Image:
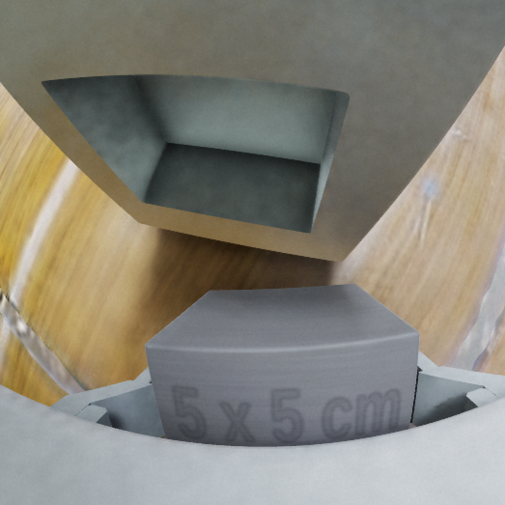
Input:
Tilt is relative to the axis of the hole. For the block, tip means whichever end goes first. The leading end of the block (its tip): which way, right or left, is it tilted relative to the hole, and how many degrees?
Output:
Left, 16.2°
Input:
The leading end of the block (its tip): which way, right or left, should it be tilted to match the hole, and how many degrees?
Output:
Right, 16.2°
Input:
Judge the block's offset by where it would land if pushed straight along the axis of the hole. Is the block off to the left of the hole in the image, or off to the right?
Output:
It's off to the right.
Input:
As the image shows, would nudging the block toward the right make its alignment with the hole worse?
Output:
Yes
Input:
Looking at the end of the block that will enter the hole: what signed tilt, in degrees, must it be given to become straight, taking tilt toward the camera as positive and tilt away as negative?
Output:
-17.4°
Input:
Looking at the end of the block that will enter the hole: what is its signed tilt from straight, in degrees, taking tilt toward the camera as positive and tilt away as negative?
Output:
17.4°
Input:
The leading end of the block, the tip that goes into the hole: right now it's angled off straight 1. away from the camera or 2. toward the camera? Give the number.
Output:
2
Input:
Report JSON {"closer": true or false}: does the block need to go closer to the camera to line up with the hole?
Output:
{"closer": true}
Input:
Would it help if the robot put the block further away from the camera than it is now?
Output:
No
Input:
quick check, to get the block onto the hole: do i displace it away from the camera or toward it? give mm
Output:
toward the camera, 18 mm
